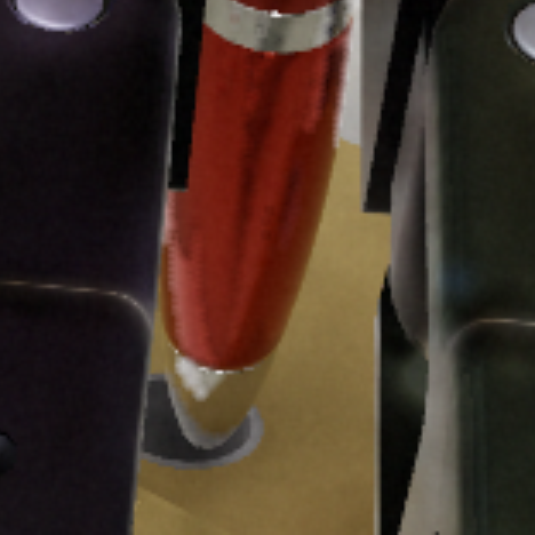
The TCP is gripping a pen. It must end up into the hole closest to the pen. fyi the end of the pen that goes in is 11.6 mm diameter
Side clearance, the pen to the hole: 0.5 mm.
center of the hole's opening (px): (181, 419)
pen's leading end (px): (206, 432)
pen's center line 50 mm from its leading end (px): (268, 23)
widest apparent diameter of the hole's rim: 142 px
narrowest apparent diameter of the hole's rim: 81 px
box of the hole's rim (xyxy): [110, 378, 251, 461]
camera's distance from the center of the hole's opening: 22.1 cm
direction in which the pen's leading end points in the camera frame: [-0.10, 0.73, 0.67]
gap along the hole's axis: 1.3 mm
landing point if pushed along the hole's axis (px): (204, 445)
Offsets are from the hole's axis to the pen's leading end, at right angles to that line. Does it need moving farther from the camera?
Yes.
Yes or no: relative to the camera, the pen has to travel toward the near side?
No
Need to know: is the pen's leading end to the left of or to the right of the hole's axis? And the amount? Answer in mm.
right, 2.3 mm
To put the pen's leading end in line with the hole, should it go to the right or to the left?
left
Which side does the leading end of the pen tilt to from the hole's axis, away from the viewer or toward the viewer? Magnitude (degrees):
away, 20°
